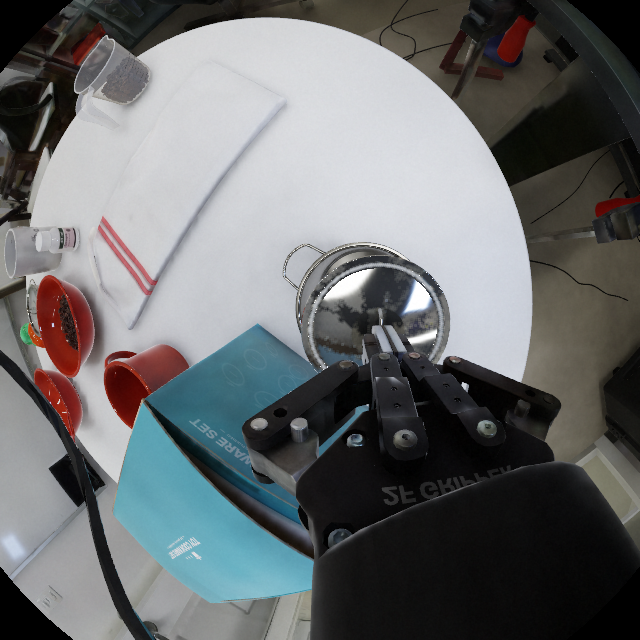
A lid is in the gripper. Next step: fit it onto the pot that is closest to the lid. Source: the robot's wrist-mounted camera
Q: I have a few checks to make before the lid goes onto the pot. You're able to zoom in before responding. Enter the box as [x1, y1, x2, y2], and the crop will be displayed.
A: [240, 190, 530, 480]
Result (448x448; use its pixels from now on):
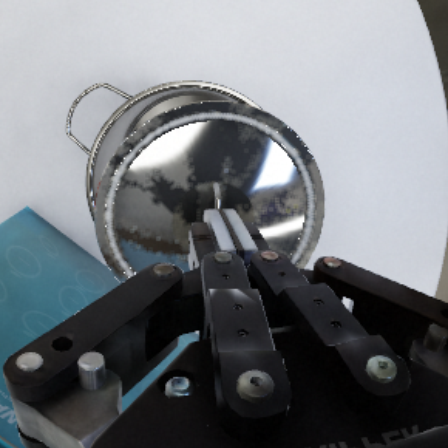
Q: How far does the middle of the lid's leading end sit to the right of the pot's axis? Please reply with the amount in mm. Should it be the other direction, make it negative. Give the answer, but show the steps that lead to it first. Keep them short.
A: Leading end at (212, 217), pot at (189, 188)
Gap along the axis ≈ 13.1 mm
Pushed straight on, it lands at (211, 209)
Its miss has a component of 23.0 px to the right
Scale that way ≈ 2.21 px/mm
Offset = 23.0 / 2.21 = 10.4 mm
Answer: 10.4
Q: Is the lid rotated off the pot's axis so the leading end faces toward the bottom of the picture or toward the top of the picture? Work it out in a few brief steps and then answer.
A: Leading end at (212, 217)
10 mm back along its center line: (215, 226)
If it were straight, that would be at (212, 224)
The difference has a component of 2.2 px toward the bottom of the picture
At about 2.38 px/mm, that's 2.2 / 2.38 = 0.9 mm
Its tail end leans asin(0.9 / 10) = 5° that way, so its leading end points toward the top of the picture
Answer: up
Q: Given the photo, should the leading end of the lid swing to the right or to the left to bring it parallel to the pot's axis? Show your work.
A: Leading end at (212, 217)
10 mm back along its center line: (215, 226)
If it were straight, that would be at (212, 224)
The difference has a component of 2.8 px to the right
At about 2.47 px/mm, that's 2.8 / 2.47 = 1.1 mm
Its tail end leans asin(1.1 / 10) = 6° that way, so its leading end points to the left
Answer: right
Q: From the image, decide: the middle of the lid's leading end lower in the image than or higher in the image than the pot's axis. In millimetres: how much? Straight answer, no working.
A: 9.3 mm lower
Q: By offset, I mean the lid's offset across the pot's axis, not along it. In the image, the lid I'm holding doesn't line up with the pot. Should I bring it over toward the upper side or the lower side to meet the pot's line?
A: upper
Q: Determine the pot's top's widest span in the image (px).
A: 210
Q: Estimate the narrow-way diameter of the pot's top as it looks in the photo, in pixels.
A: 204
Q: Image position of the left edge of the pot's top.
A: (84, 184)
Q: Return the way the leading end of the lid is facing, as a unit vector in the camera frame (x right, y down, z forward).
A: [0.06, -0.33, 0.94]
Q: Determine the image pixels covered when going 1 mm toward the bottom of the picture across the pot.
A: 2.2
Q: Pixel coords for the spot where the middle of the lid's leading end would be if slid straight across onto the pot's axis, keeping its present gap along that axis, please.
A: (188, 195)
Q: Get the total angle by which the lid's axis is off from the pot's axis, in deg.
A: 8
